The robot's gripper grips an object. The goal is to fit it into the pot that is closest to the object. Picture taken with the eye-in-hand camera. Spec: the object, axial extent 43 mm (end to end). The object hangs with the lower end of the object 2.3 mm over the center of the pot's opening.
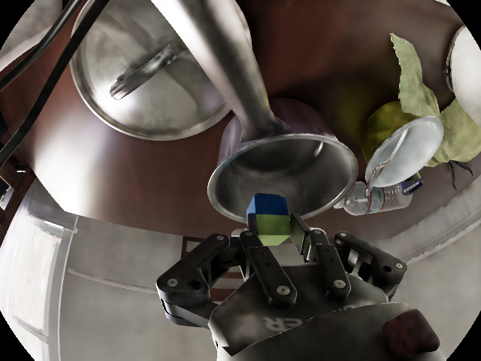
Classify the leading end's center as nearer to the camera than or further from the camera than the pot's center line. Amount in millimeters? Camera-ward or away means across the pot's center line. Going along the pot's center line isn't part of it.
further, 4.5 mm
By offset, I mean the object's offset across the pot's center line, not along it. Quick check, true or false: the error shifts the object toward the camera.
False
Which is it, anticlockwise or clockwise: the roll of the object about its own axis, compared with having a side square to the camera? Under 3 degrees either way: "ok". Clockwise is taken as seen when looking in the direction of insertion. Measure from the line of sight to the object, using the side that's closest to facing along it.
clockwise
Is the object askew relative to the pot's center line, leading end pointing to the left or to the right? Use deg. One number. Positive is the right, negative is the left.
1
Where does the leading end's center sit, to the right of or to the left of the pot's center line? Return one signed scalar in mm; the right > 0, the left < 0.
-21.9
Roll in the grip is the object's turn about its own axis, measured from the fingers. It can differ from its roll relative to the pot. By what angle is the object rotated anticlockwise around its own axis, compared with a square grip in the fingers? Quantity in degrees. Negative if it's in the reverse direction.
-10
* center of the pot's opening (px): (285, 192)
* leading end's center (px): (264, 200)
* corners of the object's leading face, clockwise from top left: (255, 192), (282, 194), (272, 207), (248, 205)
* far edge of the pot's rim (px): (286, 220)
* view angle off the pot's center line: 59 degrees
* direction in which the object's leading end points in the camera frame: [-0.03, -0.81, 0.58]
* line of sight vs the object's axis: 61 degrees
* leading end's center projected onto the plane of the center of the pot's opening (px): (264, 198)
